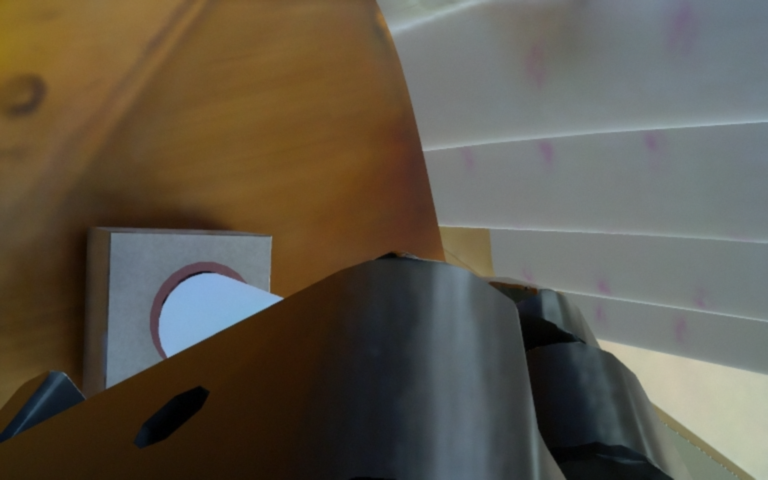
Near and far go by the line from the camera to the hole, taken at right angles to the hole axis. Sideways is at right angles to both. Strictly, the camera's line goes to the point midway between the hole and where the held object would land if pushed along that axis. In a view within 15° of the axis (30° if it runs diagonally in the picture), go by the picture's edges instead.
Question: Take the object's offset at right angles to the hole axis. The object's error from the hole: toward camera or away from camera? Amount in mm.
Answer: Toward camera, 8.0 mm.
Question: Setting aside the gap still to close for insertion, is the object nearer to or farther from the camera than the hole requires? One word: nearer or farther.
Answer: nearer
